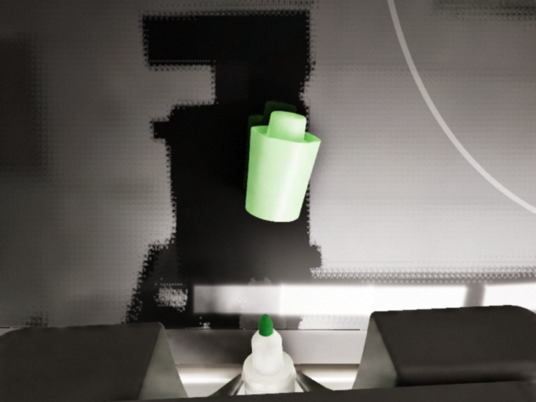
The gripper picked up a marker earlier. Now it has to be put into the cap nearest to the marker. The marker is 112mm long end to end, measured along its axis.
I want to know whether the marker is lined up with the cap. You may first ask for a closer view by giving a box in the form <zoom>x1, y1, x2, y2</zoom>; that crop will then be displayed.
<zoom>140, 102, 440, 402</zoom>
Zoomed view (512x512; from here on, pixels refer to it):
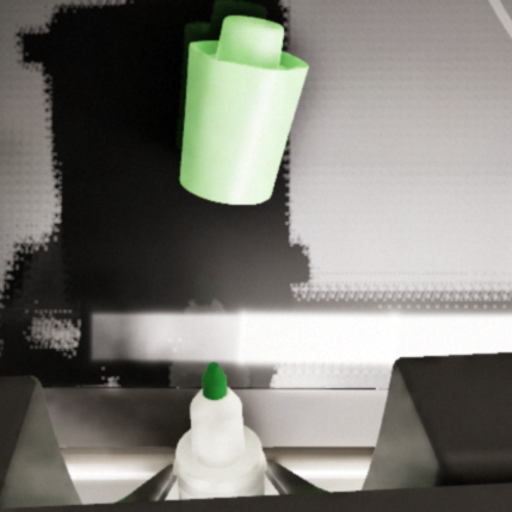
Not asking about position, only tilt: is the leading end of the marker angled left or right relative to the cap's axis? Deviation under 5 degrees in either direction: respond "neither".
Left
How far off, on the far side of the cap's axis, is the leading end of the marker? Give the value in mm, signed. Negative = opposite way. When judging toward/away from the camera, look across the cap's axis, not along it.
-6.5
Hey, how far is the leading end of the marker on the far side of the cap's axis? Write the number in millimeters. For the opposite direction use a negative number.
-6.5
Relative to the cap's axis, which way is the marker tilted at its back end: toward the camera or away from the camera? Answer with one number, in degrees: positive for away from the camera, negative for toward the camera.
4.7
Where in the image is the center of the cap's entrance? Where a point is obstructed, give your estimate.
x=225, y=186
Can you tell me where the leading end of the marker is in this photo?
x=213, y=364
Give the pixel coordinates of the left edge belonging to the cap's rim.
x=183, y=178
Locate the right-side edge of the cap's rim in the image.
x=267, y=193
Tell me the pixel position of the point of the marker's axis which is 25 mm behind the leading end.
x=220, y=473
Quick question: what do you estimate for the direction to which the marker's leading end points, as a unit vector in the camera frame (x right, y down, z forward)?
[-0.05, -0.92, -0.39]
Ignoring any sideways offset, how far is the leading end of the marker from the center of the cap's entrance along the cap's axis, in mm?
30.6 mm
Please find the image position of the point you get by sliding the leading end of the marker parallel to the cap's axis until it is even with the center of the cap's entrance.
x=242, y=203
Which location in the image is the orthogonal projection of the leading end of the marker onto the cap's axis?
x=198, y=341
